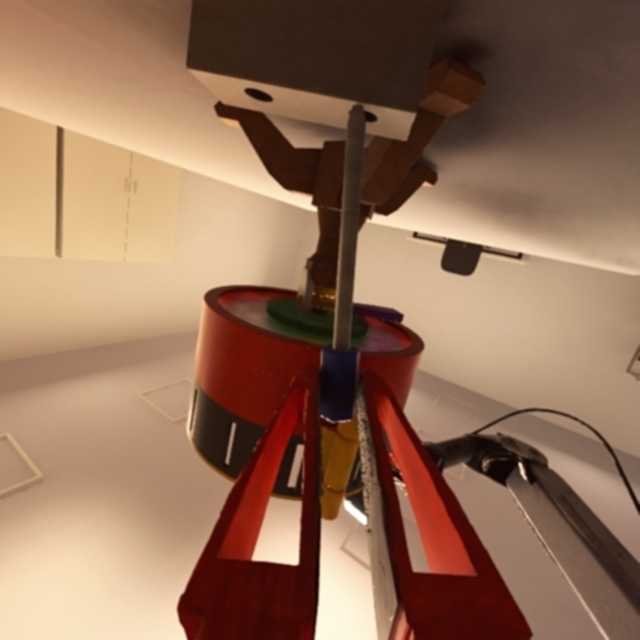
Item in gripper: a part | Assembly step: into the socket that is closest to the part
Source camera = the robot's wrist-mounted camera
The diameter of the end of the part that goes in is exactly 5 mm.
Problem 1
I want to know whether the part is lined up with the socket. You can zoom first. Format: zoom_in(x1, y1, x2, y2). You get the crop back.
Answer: zoom_in(250, 40, 440, 230)
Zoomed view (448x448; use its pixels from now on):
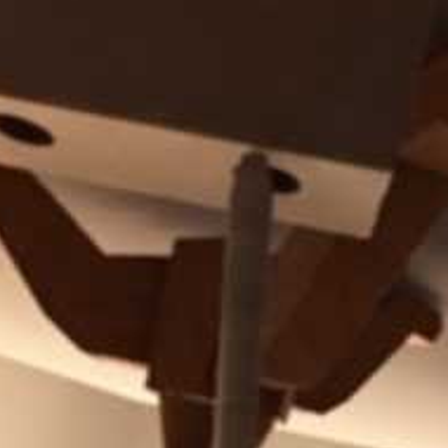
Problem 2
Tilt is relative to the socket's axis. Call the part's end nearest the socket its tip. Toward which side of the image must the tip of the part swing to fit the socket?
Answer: Right
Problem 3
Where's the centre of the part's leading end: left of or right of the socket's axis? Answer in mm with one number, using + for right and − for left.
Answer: -2
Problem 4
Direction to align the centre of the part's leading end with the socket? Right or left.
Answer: Right
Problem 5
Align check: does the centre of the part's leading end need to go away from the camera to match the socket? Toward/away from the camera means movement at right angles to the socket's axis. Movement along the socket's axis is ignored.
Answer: Yes
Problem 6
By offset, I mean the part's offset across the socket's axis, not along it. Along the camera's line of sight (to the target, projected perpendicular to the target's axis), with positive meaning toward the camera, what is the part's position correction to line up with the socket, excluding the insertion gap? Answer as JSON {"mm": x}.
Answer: {"mm": -9}
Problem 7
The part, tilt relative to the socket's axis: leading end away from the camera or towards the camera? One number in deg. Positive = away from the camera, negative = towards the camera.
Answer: 3
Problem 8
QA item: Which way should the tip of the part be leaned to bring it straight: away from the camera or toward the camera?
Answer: The tip should be leaned 3° toward the camera.
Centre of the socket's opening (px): (266, 179)
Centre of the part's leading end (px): (253, 157)
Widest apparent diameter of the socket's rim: 72 px
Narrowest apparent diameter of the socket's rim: 27 px
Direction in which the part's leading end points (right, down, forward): [0.05, -0.98, -0.21]
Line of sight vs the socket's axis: 72°
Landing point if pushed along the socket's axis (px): (256, 145)
